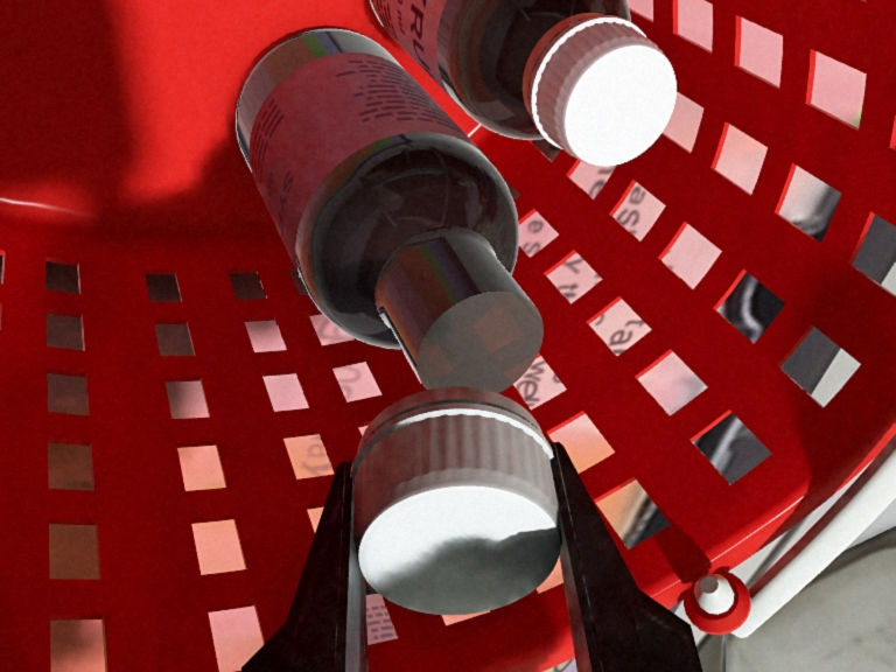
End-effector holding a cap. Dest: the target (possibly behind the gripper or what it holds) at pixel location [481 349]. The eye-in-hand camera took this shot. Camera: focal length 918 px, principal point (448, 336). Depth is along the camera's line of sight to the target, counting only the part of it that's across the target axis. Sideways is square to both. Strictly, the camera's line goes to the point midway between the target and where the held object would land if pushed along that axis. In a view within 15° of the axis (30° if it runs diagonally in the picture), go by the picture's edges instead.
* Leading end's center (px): (451, 455)
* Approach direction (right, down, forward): [-0.36, -0.57, 0.74]
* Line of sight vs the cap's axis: 46°
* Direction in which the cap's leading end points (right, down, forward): [-0.06, -0.62, 0.78]
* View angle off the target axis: 44°
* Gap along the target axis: 12.2 mm
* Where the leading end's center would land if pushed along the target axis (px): (424, 405)

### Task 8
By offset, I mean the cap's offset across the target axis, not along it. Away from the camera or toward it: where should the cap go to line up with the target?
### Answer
Toward it

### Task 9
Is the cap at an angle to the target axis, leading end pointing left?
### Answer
No

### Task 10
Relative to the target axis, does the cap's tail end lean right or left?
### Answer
Left
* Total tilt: 18°
